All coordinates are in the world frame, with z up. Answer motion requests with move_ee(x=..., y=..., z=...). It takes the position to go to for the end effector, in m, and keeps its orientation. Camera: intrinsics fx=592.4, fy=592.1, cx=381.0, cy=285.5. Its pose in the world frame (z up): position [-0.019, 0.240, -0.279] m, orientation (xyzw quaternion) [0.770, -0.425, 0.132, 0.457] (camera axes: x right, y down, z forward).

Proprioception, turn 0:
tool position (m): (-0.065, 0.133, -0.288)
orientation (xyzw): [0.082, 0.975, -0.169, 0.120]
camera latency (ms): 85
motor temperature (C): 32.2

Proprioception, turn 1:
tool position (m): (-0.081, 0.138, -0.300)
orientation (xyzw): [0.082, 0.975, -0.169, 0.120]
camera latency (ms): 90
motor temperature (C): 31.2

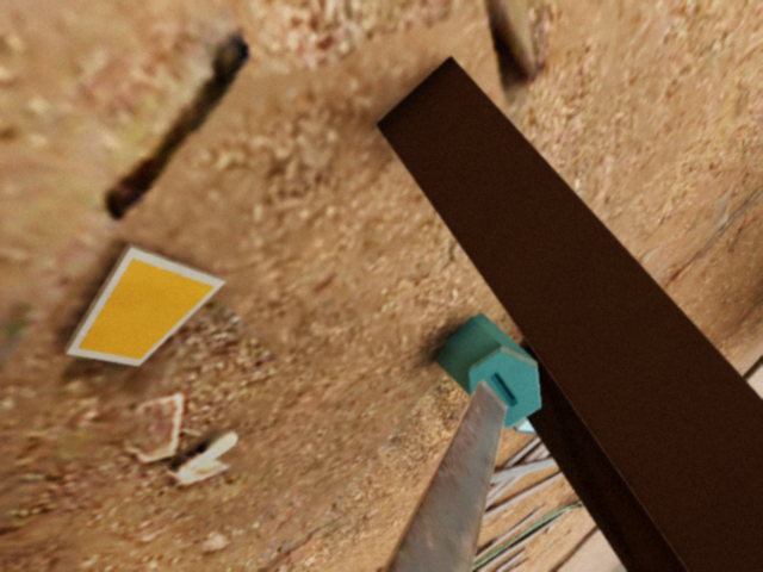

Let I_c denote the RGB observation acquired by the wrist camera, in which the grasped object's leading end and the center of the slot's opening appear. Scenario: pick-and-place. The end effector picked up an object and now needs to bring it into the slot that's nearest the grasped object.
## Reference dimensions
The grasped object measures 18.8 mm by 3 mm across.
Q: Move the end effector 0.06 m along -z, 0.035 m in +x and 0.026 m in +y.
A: move_ee(x=-0.046, y=0.164, z=-0.360)
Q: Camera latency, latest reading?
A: 90 ms
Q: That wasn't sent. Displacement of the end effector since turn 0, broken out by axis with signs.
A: (-0.016, 0.005, -0.012)
